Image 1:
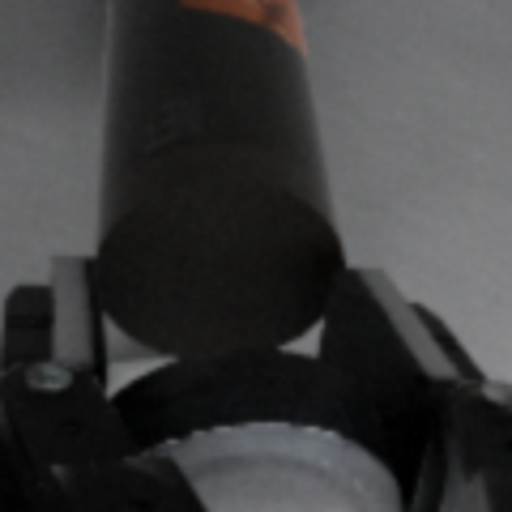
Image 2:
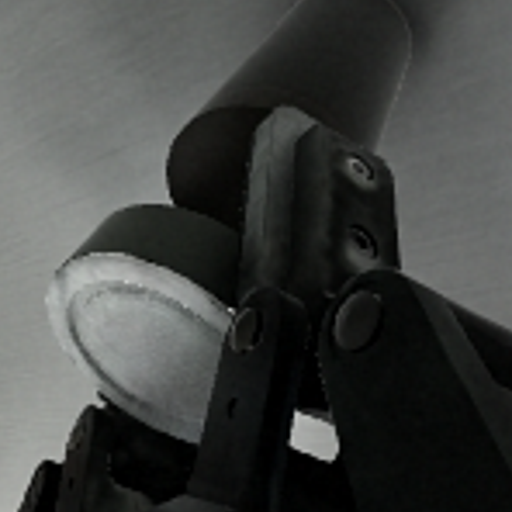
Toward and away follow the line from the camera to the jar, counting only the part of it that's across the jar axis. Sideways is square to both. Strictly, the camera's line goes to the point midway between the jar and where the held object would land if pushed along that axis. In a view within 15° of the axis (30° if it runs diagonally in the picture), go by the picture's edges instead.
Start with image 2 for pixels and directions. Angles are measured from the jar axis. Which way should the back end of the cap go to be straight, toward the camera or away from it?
Toward the camera, by 4°.
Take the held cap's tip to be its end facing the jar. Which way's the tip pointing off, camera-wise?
Toward the camera.
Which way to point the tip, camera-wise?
Away from the camera.
